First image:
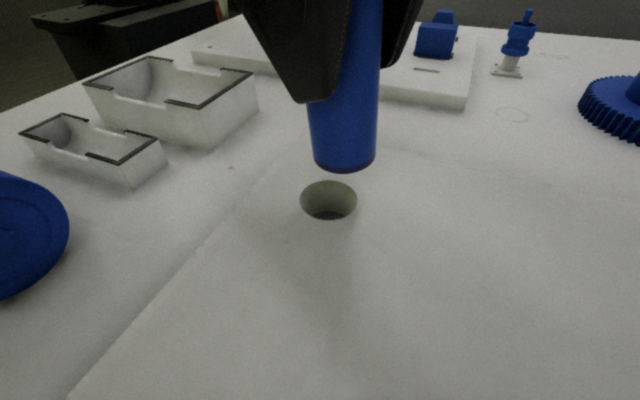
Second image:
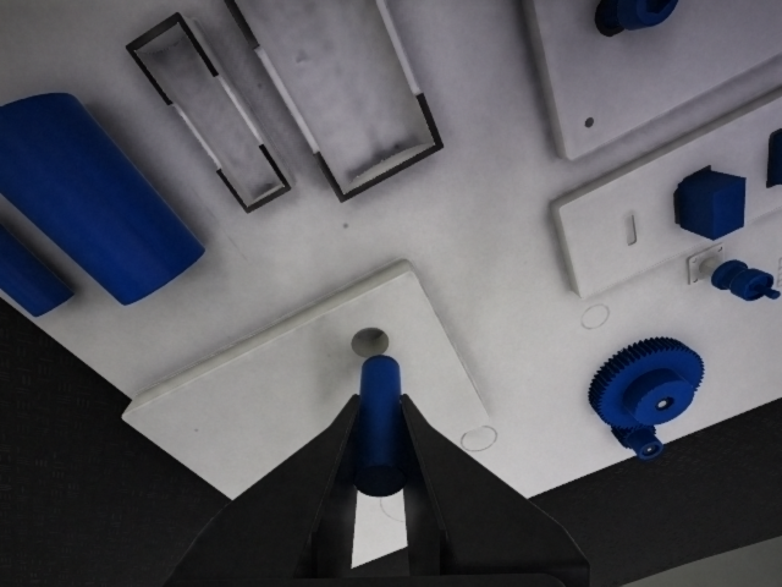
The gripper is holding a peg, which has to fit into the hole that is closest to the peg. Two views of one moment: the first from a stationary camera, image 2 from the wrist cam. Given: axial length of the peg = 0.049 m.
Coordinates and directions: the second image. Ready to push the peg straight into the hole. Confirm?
No. Tilt the peg's rear end 5 deg right, pivoting on its leading end. Move the peg 3.1 mm left and 2.6 mm toward the camera. Then push it straight in.
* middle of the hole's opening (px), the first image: [328, 198]
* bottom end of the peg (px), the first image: [344, 154]
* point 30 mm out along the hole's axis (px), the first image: [329, 101]
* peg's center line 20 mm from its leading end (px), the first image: [341, 79]
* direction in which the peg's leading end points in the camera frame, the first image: [0.09, 0.68, 0.72]
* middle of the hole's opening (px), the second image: [370, 343]
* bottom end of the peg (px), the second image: [380, 369]
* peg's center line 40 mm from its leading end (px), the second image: [380, 453]
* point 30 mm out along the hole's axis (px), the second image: [375, 391]
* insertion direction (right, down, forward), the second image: [-0.12, -0.48, 0.87]
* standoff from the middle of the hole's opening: 15.2 mm
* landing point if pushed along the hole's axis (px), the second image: [377, 347]
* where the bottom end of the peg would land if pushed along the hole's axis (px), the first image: [342, 197]
